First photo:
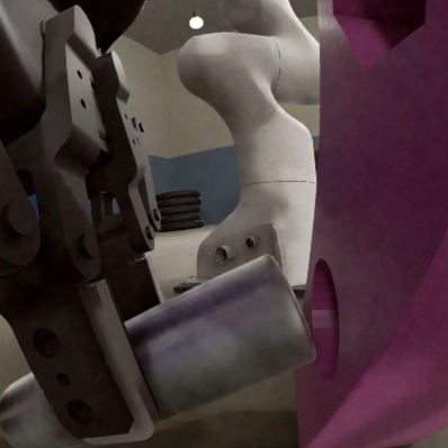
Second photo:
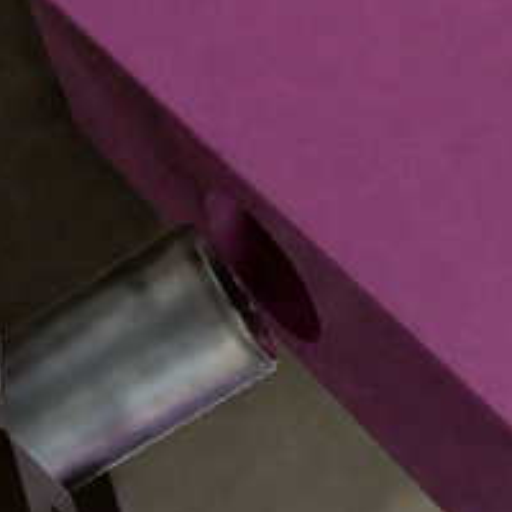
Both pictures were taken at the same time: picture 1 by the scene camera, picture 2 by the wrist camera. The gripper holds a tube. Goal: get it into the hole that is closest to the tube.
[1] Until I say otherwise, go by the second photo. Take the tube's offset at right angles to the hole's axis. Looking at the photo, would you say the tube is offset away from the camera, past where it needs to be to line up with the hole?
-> No

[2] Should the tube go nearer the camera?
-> No

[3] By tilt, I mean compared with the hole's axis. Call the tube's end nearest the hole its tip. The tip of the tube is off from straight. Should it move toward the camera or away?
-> away

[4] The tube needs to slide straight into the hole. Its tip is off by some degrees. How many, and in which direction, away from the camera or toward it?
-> 21 degrees, toward the camera.
